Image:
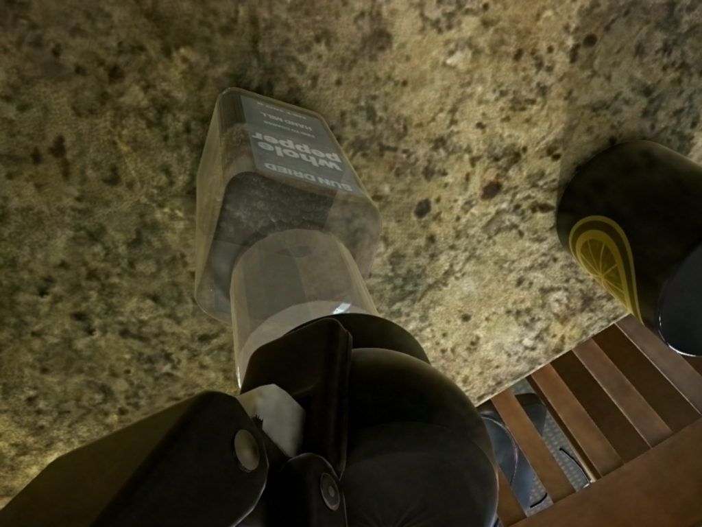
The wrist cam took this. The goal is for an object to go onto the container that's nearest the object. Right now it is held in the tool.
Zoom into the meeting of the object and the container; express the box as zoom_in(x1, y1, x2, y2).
zoom_in(90, 97, 520, 527)
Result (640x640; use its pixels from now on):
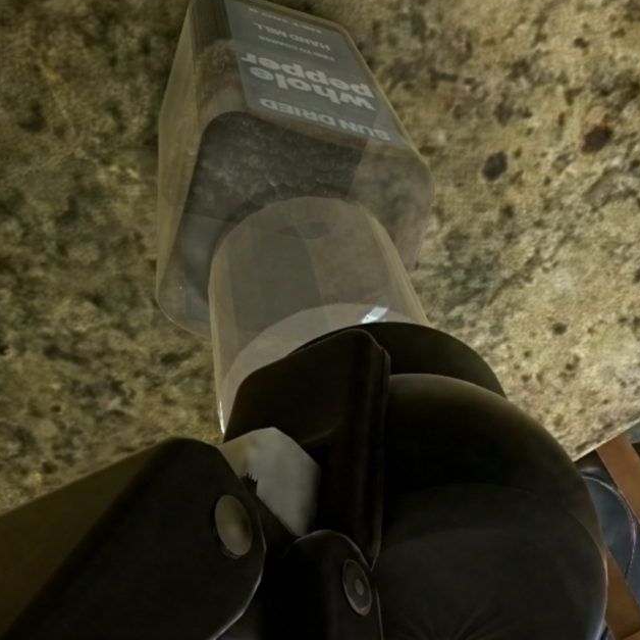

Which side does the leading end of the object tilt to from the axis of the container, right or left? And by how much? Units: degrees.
1.5° left

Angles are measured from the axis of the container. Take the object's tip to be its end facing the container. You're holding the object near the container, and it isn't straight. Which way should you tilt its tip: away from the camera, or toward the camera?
toward

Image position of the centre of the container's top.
(336, 401)

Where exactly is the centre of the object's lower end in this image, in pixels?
(372, 447)

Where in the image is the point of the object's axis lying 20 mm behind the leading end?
(399, 527)

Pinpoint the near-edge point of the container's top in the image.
(310, 307)

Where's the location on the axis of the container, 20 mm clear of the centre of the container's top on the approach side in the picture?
(356, 480)

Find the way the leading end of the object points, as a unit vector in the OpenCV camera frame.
[-0.22, -0.39, 0.89]

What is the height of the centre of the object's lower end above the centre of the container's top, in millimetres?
14.0

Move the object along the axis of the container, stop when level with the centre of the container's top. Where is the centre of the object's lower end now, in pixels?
(357, 395)

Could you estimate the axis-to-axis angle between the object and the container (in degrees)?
6.3
